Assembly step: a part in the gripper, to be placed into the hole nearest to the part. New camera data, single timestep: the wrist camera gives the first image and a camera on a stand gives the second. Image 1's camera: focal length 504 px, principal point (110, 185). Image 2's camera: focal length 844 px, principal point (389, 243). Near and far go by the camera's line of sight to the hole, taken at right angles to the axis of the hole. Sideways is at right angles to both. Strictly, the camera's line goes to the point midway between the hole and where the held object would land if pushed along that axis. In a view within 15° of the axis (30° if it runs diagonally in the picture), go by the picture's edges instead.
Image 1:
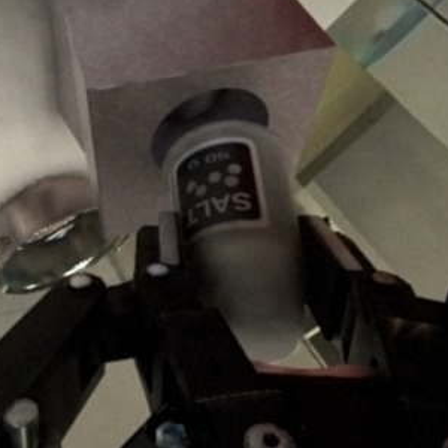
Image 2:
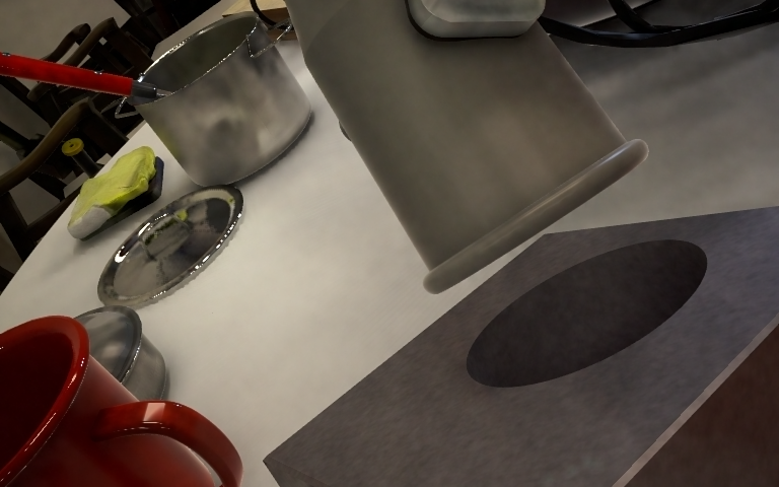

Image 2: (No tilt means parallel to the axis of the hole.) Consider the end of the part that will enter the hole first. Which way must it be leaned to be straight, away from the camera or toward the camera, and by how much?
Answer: Away from the camera, 14°
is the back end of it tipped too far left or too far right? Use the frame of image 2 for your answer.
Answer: left
